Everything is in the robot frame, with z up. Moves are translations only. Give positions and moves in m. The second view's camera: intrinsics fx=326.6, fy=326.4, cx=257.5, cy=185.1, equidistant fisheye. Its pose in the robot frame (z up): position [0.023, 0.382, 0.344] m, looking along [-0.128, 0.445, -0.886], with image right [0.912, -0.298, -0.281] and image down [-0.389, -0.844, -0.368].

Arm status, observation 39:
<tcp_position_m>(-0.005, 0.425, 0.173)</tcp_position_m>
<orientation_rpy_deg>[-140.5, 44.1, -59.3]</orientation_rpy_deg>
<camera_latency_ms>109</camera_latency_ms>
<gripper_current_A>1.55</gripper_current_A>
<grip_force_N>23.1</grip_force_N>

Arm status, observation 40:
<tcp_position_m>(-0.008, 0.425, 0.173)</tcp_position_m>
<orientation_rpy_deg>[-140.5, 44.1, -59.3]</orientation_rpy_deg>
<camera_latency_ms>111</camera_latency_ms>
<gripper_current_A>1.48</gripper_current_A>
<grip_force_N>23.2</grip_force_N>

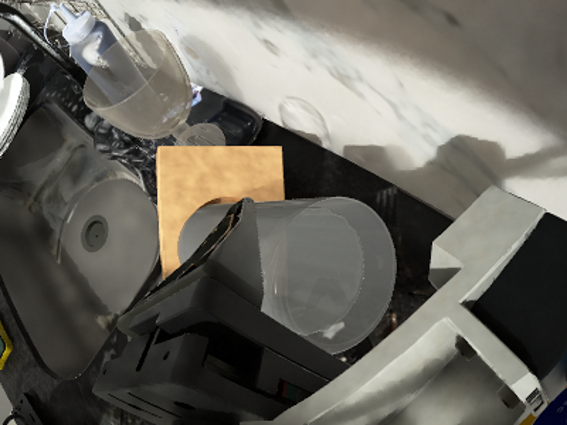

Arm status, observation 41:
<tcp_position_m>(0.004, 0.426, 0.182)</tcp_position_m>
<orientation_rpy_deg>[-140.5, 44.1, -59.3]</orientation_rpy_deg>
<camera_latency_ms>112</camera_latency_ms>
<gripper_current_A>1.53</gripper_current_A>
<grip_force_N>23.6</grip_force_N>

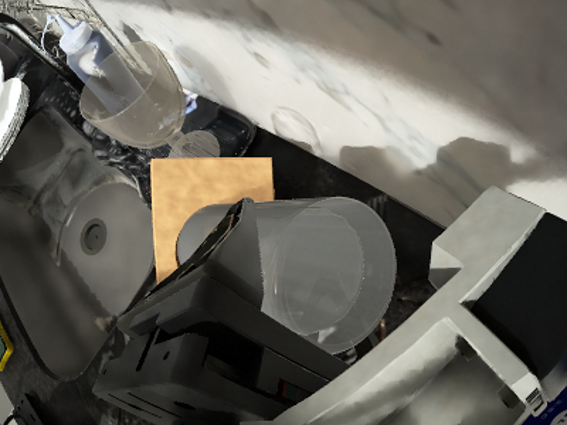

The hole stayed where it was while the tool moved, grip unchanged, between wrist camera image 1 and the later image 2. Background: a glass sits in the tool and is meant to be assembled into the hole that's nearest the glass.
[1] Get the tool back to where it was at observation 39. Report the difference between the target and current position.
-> (-0.009, -0.001, -0.009)
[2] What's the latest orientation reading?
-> [-140.5, 44.1, -59.3]
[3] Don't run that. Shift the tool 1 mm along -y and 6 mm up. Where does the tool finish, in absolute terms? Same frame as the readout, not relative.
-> (0.004, 0.425, 0.188)
